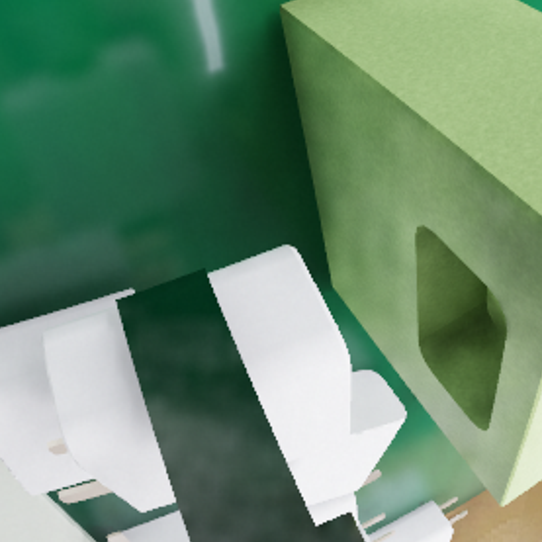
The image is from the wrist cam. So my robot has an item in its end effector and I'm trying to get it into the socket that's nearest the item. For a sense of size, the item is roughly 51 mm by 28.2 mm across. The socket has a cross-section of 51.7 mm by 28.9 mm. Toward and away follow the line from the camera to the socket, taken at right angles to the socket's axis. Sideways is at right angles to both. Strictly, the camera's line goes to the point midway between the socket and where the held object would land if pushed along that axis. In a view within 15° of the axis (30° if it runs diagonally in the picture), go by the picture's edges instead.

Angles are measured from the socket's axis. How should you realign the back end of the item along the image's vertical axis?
Tilt it down

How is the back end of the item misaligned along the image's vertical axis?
Tilted up

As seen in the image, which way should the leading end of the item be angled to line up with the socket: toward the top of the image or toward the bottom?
top

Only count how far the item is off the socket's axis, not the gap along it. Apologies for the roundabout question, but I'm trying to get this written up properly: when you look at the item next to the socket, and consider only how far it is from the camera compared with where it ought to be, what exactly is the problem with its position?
It's too far from the camera

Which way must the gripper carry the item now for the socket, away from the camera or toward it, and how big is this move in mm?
Toward the camera, 4.4 mm.

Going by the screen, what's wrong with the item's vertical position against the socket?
It's high

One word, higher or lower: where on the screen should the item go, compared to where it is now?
lower

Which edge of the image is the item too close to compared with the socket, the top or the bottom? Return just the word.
top
